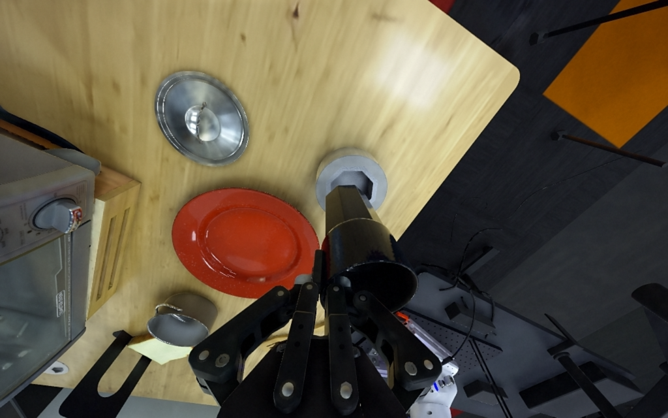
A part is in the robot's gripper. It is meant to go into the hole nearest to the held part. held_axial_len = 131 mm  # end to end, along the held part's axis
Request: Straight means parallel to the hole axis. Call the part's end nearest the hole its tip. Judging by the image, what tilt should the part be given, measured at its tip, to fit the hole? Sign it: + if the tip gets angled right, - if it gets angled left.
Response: 2°
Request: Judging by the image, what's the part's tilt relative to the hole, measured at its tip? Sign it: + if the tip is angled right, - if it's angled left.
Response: -2°
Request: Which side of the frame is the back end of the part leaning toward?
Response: Right
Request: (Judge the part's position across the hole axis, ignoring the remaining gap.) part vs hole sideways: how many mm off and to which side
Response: 11.8 mm, left
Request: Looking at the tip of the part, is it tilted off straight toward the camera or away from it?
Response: Toward
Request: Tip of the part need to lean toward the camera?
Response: No
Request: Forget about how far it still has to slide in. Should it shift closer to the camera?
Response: No
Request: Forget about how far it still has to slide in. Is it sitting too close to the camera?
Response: Yes
